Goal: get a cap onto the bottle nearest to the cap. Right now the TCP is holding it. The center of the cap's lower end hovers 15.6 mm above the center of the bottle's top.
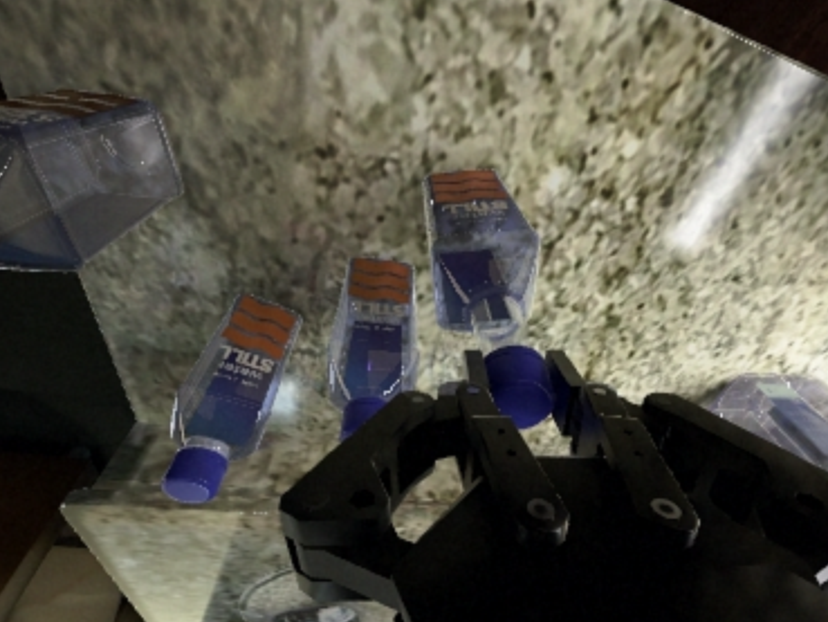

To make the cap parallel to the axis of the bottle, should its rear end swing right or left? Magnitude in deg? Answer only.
5.0° right

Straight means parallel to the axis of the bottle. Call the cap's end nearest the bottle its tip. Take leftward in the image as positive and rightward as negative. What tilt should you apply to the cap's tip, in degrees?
5.0°

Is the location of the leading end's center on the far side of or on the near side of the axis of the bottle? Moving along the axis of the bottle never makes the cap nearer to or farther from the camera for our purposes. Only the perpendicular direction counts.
Far side

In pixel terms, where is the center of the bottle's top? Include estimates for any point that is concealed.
[503, 340]

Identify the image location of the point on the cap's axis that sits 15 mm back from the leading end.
[515, 396]

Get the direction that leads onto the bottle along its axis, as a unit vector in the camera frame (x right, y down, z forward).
[-0.08, -0.67, 0.74]

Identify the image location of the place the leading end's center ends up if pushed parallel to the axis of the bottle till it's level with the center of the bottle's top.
[504, 351]
